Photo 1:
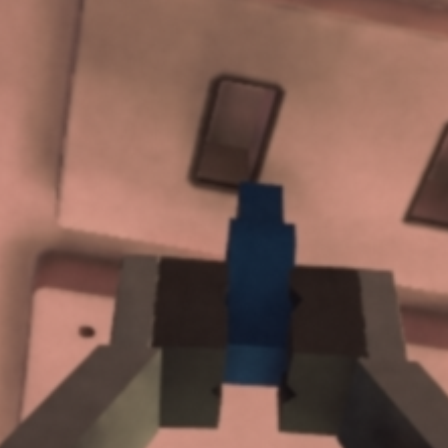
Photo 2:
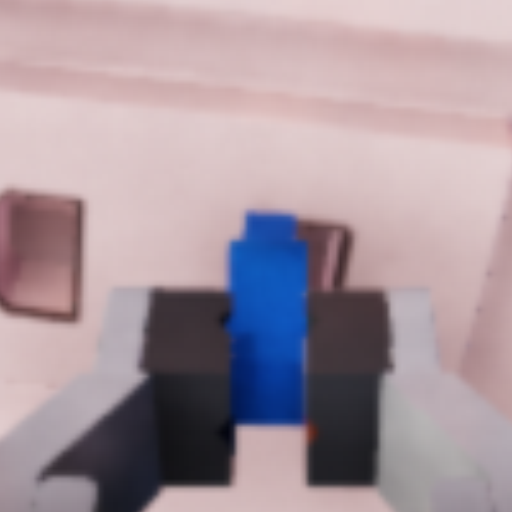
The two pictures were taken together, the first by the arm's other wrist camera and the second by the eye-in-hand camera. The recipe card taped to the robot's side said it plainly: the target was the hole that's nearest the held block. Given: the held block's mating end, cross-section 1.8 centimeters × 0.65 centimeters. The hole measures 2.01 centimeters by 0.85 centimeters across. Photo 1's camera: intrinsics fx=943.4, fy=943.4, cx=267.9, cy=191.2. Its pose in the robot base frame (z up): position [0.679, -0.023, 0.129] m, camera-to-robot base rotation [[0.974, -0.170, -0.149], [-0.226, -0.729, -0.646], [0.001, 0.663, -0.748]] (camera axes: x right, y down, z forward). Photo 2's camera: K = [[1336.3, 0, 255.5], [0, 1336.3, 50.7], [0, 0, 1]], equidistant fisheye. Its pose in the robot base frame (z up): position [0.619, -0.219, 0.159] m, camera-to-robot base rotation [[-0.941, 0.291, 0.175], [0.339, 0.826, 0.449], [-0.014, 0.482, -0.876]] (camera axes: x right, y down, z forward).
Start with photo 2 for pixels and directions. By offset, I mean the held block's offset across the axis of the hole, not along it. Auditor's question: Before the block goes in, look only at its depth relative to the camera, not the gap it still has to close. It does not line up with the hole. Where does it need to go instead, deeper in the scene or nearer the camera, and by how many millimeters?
Deeper in the scene, 9.6 mm

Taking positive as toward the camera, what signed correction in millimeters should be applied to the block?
-9.6 mm

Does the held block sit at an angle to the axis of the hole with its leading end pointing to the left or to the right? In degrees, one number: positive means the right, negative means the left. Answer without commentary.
1

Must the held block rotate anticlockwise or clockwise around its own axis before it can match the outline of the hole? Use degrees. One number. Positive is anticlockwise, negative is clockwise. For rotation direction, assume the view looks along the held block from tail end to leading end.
-8

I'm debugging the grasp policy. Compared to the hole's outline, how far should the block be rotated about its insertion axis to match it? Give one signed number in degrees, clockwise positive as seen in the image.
8°

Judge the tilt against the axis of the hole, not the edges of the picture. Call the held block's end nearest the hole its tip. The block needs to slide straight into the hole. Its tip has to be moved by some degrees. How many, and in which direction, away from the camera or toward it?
5 degrees, toward the camera.

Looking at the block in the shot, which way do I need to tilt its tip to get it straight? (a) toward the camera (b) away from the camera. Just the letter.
a
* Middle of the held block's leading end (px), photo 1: (255, 223)
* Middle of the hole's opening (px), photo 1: (235, 138)
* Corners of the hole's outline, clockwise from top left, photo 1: (221, 80), (278, 91), (248, 191), (195, 181)
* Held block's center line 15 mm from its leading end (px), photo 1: (255, 302)
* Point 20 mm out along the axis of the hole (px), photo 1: (231, 229)
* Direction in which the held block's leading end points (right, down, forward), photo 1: [-0.01, -0.72, 0.69]
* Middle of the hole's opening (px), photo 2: (301, 287)
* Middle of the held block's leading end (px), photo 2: (270, 270)
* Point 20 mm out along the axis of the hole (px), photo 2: (303, 386)
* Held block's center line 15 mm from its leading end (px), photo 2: (268, 340)
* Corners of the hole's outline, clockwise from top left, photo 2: (279, 225), (343, 231), (322, 344), (262, 338)
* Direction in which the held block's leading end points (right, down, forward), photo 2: [0.03, -0.41, 0.91]
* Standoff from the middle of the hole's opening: 8.4 mm
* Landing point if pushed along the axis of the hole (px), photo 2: (271, 231)
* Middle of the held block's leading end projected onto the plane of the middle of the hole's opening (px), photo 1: (256, 187)

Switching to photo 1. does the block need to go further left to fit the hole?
yes

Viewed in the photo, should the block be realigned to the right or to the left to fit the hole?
Left

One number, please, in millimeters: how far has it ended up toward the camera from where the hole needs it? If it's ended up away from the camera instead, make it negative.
-9.8 mm
